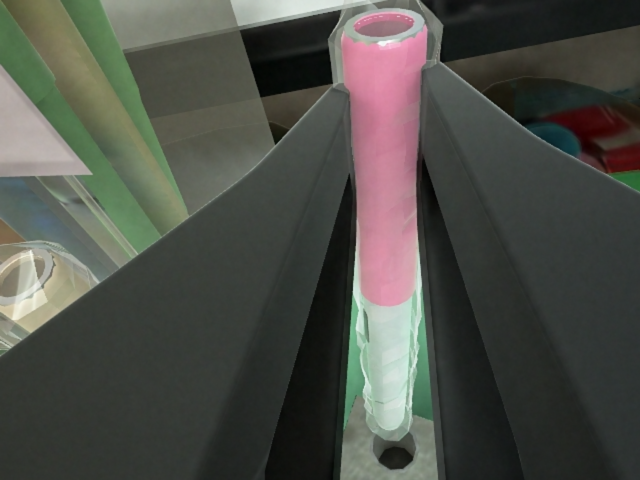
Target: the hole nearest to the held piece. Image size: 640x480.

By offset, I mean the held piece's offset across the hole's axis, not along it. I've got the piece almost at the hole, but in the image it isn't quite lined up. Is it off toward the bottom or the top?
top

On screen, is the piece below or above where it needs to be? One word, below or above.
above

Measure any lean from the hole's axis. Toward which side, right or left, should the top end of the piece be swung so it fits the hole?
left

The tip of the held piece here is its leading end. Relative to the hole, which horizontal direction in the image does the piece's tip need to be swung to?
Right

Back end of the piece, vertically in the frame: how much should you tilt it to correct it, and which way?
5°, down
